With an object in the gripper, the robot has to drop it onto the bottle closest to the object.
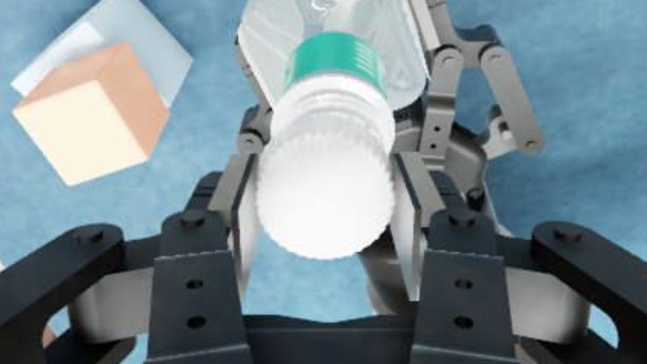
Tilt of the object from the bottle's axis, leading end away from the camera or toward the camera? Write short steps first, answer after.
If it were straight, the object would be seen about 36° from end-on
It's seen about 24° from end-on
Its tail end leans 36 - 24 = 12° toward the camera, so its leading end points away from the camera
Answer: away
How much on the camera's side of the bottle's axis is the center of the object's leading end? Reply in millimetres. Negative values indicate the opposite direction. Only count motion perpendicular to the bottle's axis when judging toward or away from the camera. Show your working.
Leading end at (324, 177), bottle at (331, 158)
Gap along the axis ≈ 6.6 mm
Pushed straight on, it lands at (324, 163)
Its miss has a component of 4.8 px away from the camera
Scale that way ≈ 2.91 px/mm
Offset = 4.8 / 2.91 = 1.6 mm
Answer: -1.6
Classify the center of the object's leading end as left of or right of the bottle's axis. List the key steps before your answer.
Leading end at (324, 177), bottle at (331, 158)
Gap along the axis ≈ 6.6 mm
Pushed straight on, it lands at (324, 163)
Its miss has a component of 6.7 px left
Scale that way ≈ 3.55 px/mm
Offset = 6.7 / 3.55 = 1.9 mm
Answer: left
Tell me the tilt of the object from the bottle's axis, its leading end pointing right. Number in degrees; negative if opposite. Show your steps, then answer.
Leading end at (324, 177)
10 mm back along its center line: (324, 192)
If it were straight, that would be at (323, 200)
The difference has a component of 0.7 px right
At about 3.87 px/mm, that's 0.7 / 3.87 = 0.2 mm
Its tail end leans asin(0.2 / 10) = 1° that way, so its leading end points left
Answer: -1
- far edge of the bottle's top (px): (330, 201)
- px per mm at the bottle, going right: 3.6
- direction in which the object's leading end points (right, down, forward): [0.02, -0.35, 0.94]
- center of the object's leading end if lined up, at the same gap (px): (331, 172)
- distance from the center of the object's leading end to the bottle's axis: 2.5 mm
